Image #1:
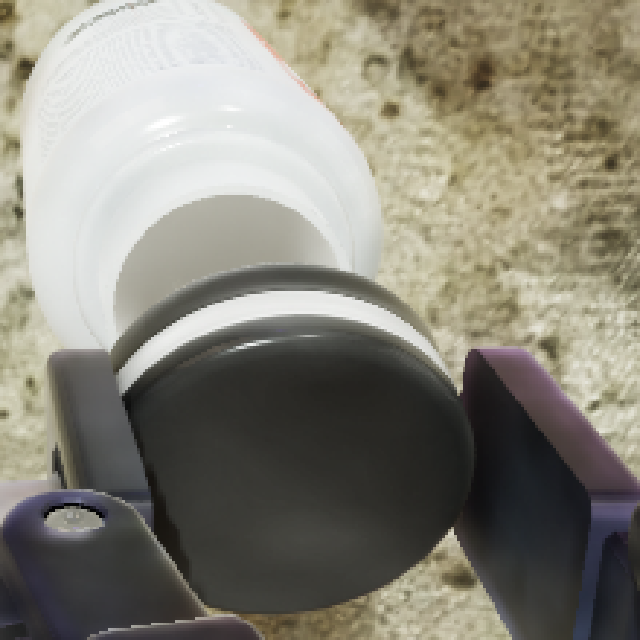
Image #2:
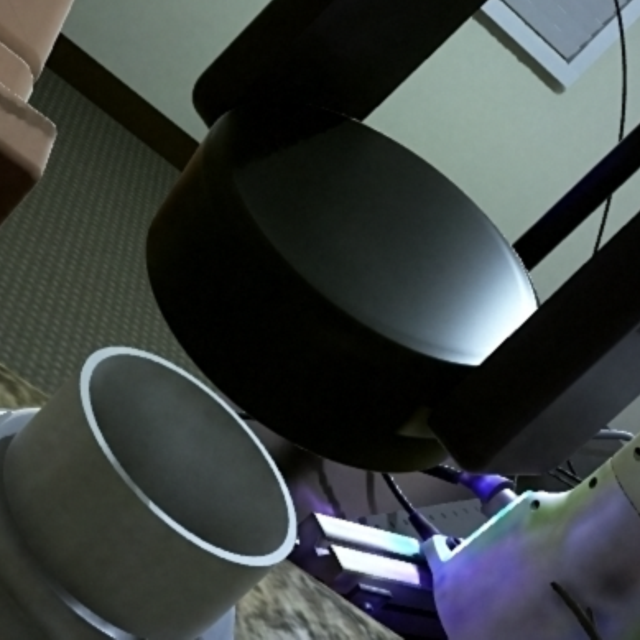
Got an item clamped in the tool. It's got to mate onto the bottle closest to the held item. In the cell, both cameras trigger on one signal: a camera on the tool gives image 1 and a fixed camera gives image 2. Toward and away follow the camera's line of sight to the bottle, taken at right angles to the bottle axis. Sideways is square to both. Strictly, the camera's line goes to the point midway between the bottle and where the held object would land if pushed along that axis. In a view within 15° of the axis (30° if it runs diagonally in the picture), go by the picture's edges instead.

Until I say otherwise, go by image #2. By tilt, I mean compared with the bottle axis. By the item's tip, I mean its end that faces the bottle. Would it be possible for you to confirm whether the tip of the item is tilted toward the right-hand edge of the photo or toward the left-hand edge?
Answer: It is tilted toward the right-hand edge.

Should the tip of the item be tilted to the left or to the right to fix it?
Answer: The tip should be tilted to the left.

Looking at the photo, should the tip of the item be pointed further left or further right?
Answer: It should be pointed further left.

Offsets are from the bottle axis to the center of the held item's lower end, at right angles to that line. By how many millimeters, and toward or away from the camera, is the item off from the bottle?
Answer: 4.2 mm toward the camera.

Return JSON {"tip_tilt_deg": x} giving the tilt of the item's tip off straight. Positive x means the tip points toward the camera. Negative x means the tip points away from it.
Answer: {"tip_tilt_deg": -13.9}

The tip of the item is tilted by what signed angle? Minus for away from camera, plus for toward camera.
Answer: -13.9°
